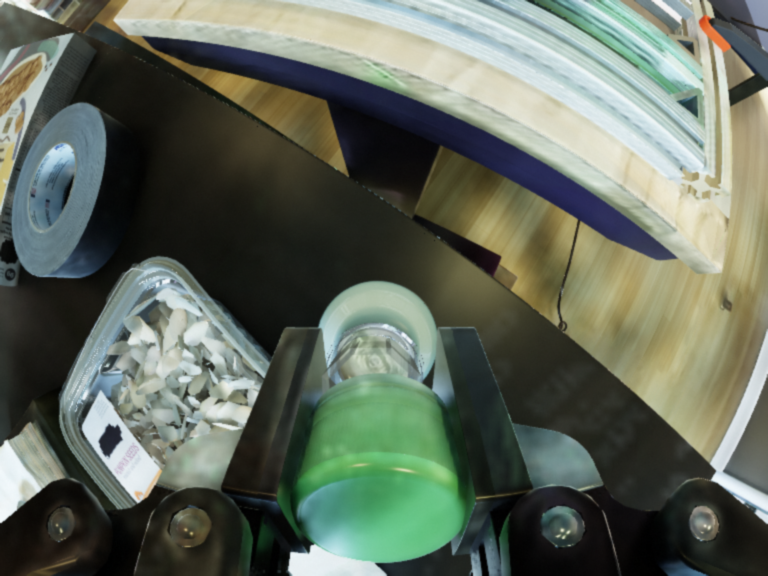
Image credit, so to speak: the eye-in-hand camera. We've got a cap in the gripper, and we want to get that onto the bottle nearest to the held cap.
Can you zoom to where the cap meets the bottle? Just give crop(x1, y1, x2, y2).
crop(220, 286, 510, 576)
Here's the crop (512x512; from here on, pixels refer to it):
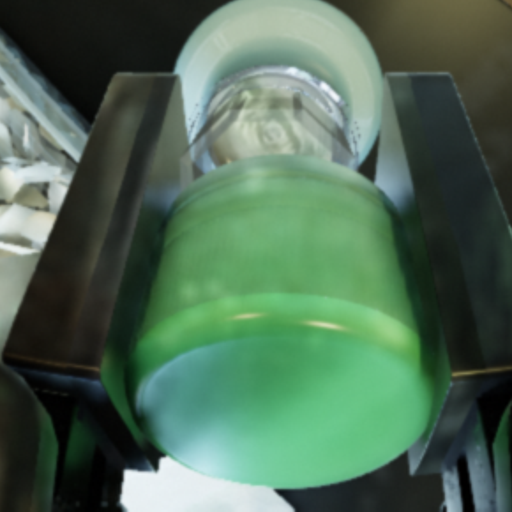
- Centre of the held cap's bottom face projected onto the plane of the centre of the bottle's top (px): [283, 234]
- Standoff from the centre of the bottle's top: 7 mm
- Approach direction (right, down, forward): [0.00, 0.00, 1.00]
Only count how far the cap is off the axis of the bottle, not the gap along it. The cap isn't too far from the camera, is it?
Yes, it is.
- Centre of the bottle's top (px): [267, 194]
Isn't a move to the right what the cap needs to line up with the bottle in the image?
No
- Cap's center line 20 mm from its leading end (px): [281, 417]
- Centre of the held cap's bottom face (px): [283, 260]
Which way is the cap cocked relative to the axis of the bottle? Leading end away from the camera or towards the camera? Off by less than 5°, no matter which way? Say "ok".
Towards
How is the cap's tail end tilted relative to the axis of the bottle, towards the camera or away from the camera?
Away
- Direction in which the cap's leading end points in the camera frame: [0.00, -0.25, 0.97]
